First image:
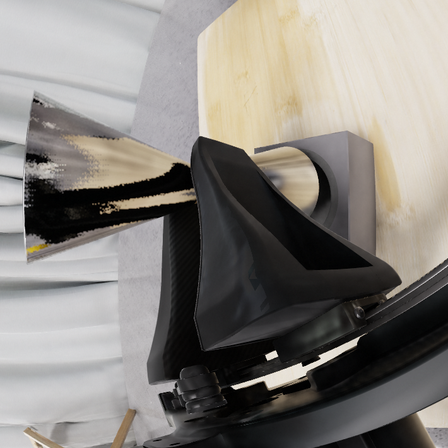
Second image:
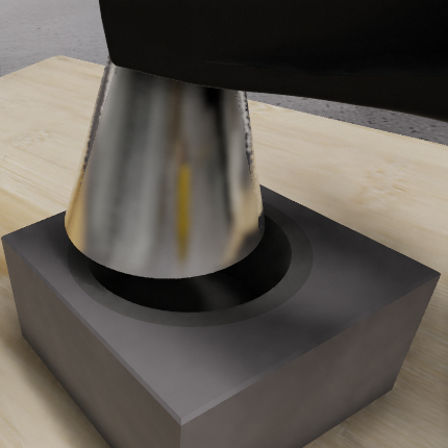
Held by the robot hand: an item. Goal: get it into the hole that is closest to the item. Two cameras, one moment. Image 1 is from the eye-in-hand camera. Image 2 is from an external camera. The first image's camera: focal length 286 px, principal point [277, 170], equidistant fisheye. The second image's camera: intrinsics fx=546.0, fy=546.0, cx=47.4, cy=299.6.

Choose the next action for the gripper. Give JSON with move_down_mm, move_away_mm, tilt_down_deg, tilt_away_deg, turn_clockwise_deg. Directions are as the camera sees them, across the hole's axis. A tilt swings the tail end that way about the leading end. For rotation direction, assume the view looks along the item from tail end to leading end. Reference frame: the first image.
{"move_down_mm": 4.6, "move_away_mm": -2.8, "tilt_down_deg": -3, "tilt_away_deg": 2, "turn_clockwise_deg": 0}
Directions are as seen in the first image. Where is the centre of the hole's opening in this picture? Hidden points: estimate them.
[294, 197]
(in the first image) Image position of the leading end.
[283, 187]
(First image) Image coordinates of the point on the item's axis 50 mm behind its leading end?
[201, 185]
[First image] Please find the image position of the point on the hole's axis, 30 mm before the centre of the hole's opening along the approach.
[252, 195]
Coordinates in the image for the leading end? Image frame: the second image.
[161, 216]
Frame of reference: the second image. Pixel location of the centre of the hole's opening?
[184, 245]
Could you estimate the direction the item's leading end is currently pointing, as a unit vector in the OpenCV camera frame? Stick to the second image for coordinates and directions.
[0.08, 0.74, 0.67]
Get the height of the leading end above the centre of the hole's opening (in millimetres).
5.9 mm
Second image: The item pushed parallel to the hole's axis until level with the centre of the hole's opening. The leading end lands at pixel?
[161, 239]
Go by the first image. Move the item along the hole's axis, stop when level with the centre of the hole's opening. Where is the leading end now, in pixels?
[290, 188]
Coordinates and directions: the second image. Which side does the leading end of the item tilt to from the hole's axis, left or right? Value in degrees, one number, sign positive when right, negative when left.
-3
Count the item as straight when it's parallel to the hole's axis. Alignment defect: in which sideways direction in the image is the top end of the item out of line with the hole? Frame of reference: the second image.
Right
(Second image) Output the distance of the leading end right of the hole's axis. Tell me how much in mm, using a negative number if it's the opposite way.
-4.9
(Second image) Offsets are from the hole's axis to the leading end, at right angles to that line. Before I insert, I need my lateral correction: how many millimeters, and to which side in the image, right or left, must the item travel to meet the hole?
4.9 mm, right
